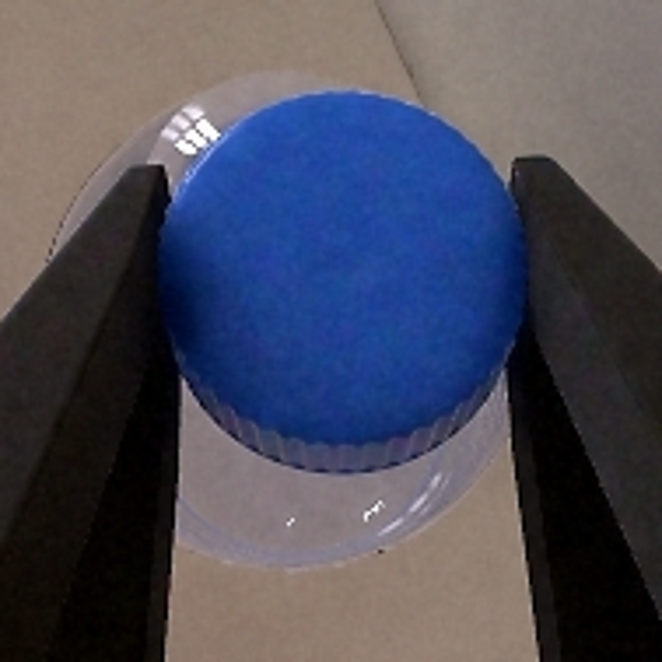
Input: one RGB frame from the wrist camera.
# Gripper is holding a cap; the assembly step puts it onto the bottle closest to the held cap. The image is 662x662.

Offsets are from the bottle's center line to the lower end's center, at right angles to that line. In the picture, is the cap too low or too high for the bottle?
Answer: It's too low in the picture.

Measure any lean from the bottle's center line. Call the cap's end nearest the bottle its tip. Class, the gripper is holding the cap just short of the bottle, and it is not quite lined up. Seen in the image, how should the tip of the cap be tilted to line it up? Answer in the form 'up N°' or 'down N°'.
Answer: up 3°

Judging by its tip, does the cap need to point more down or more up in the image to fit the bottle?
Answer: up

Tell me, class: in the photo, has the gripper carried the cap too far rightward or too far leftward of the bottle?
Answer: It has carried it too far rightward.

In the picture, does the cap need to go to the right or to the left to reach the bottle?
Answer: It needs to go to the left.

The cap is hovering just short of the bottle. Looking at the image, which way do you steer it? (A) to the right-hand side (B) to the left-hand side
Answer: B
